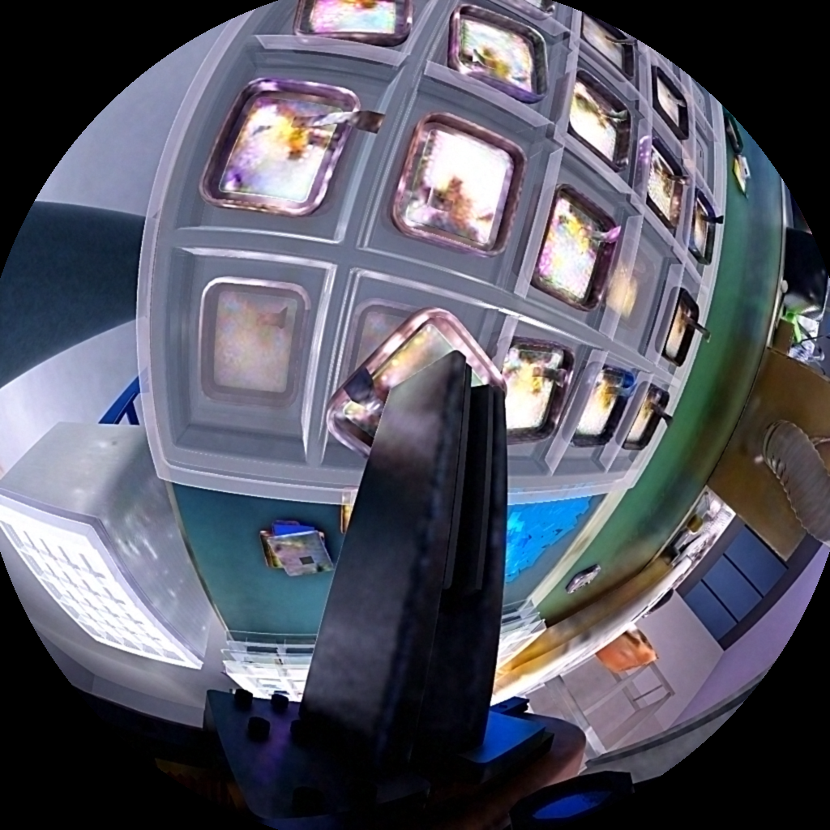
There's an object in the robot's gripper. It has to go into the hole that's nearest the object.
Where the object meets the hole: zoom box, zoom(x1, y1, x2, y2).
zoom(200, 120, 540, 460)
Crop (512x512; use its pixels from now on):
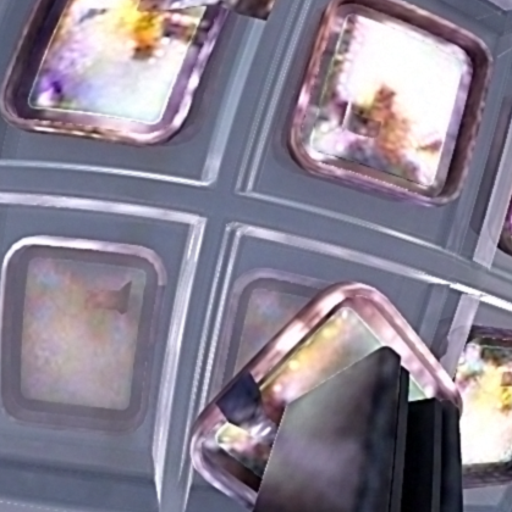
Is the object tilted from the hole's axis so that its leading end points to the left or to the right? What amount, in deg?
Left, 1 deg
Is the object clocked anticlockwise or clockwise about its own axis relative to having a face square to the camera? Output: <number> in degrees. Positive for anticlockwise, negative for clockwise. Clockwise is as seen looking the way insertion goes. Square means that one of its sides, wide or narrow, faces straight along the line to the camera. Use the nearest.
10
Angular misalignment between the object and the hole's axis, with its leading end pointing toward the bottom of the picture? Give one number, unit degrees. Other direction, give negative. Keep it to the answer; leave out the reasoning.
0
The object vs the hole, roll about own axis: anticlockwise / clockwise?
Clockwise
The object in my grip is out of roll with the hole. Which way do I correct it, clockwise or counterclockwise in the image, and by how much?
Counterclockwise, by 32°.
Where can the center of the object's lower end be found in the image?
(324, 413)
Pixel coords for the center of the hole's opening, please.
(318, 403)
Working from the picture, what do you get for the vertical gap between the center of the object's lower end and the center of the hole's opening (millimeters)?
5.1 mm
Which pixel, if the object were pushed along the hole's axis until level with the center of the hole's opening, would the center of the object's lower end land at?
(318, 404)
